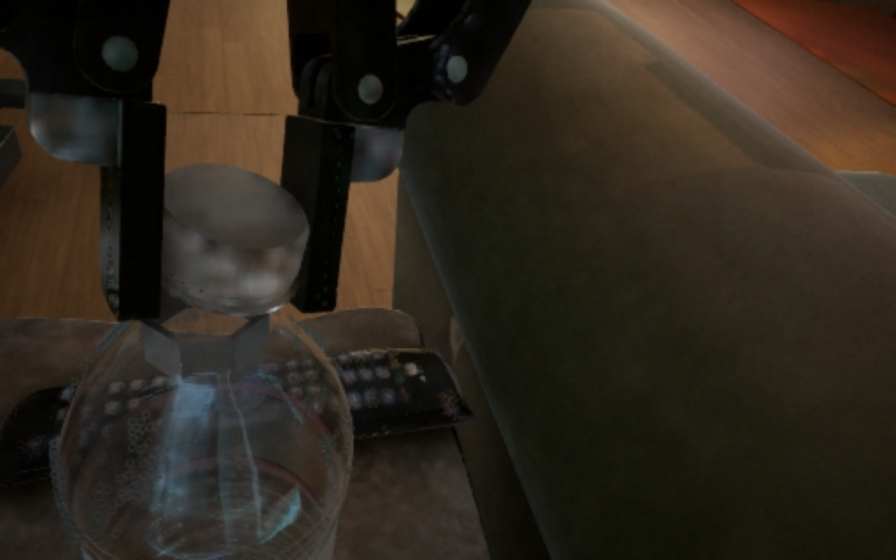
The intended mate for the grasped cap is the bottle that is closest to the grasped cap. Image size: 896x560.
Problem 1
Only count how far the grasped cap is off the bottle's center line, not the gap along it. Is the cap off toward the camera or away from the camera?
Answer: away from the camera
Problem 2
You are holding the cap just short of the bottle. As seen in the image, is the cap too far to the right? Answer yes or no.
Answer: Yes
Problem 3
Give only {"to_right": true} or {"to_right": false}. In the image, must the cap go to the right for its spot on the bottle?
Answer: {"to_right": false}
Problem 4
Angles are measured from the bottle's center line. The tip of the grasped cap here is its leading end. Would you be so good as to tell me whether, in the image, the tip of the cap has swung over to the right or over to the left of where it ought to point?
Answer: It has swung 15° over to the left.
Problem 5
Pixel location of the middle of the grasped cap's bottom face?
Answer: x=223, y=263
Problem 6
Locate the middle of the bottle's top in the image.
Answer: x=205, y=299
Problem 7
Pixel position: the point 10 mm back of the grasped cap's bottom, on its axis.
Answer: x=235, y=223
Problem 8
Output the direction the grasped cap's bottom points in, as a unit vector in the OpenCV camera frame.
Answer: [-0.40, 0.75, 0.53]
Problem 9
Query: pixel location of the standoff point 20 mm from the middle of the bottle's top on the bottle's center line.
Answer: x=199, y=215
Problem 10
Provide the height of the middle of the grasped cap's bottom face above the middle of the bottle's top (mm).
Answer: 5.8 mm
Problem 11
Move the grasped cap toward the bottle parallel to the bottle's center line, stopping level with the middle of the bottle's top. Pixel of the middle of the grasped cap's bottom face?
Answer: x=224, y=286
